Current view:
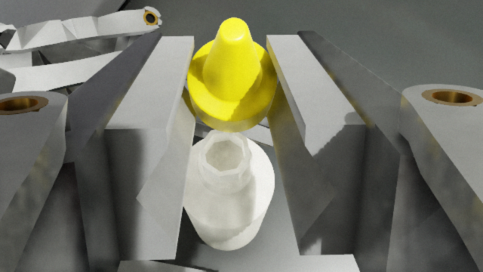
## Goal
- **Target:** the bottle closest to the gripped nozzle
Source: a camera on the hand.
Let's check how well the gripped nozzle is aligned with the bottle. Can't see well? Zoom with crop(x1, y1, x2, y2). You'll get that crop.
crop(60, 0, 330, 270)
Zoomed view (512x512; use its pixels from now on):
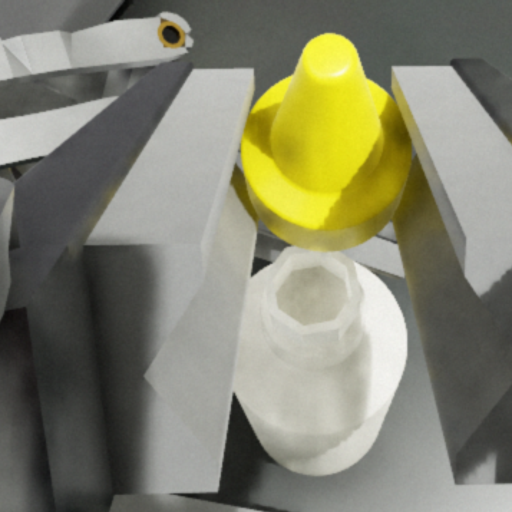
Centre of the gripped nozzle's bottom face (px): (325, 178)
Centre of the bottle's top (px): (312, 286)
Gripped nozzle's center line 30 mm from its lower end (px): (329, 74)
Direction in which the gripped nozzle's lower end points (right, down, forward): [-0.03, 0.25, 0.97]
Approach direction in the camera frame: [-0.02, 0.31, 0.95]
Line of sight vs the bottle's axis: 16°
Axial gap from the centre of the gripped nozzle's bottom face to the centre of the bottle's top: 29.7 mm
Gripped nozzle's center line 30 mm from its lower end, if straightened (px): (326, 58)
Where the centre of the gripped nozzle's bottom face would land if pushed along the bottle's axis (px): (324, 251)
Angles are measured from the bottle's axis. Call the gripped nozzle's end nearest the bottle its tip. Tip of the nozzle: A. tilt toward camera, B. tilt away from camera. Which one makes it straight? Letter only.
A
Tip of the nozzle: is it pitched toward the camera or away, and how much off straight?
Away, 3°
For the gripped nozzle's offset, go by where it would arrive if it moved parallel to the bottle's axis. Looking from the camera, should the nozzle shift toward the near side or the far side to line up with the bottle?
Near side
